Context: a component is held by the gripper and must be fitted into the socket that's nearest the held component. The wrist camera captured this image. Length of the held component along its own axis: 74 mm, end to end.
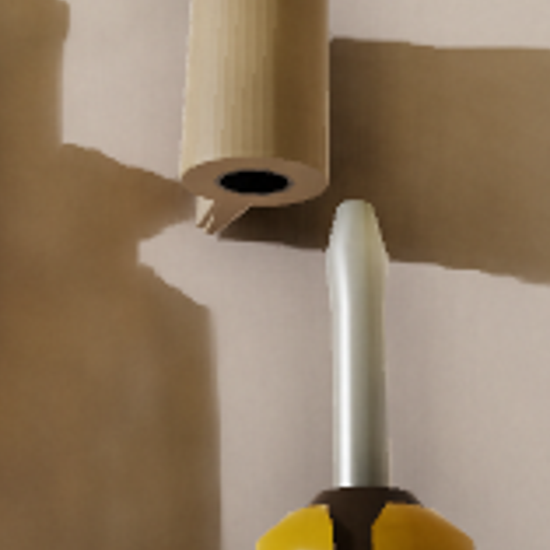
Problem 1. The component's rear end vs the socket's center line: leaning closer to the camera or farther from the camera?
closer

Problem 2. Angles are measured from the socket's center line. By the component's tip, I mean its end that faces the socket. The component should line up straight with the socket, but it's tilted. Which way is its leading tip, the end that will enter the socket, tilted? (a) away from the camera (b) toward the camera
a

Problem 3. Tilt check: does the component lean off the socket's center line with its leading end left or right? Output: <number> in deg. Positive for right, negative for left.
0

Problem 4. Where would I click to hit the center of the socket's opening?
(254,182)

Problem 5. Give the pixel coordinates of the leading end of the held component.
(355,207)

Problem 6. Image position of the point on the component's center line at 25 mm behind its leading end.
(364,500)

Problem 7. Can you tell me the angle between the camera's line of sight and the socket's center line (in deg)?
71 degrees

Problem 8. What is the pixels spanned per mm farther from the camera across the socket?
3.6

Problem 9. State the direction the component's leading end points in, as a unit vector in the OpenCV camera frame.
[0.00, -0.82, 0.57]

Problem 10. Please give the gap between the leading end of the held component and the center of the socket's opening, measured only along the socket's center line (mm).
2.6 mm

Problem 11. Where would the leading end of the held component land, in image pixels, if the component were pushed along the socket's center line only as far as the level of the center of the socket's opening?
(354,180)

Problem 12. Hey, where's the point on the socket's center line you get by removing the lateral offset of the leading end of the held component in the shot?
(253,209)
